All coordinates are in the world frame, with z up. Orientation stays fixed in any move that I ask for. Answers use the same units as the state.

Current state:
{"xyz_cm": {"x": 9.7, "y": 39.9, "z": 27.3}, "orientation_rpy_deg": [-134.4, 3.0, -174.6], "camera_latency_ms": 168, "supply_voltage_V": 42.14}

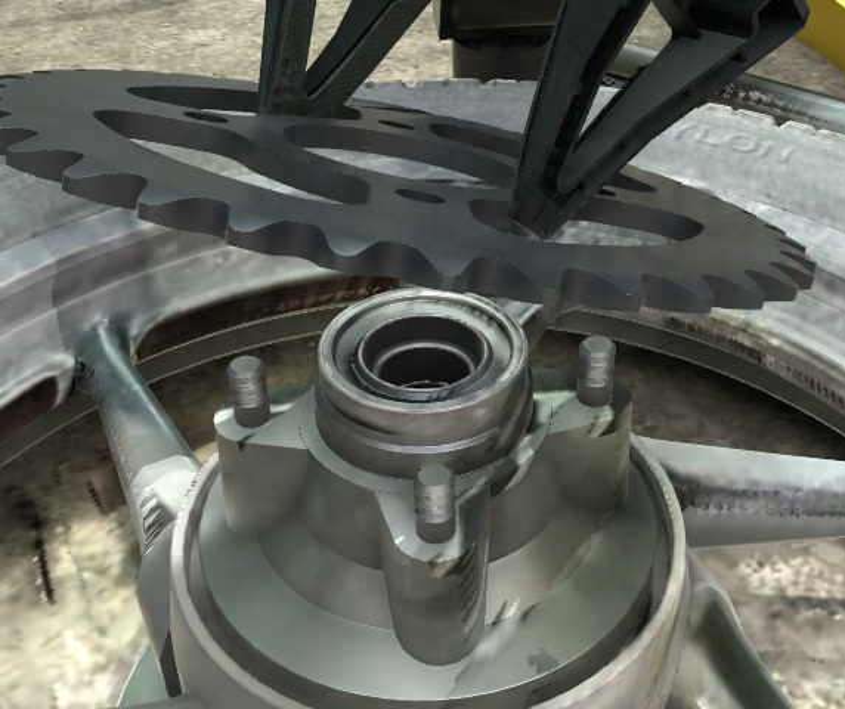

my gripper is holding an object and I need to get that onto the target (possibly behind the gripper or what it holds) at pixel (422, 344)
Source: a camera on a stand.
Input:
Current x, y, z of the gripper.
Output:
{"x": 9.7, "y": 39.9, "z": 27.3}

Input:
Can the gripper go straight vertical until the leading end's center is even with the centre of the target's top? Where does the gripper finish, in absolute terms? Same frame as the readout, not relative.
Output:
{"x": 9.7, "y": 39.9, "z": 22.4}

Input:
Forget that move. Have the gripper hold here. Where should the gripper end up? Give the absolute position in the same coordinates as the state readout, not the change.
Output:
{"x": 9.7, "y": 39.9, "z": 27.3}
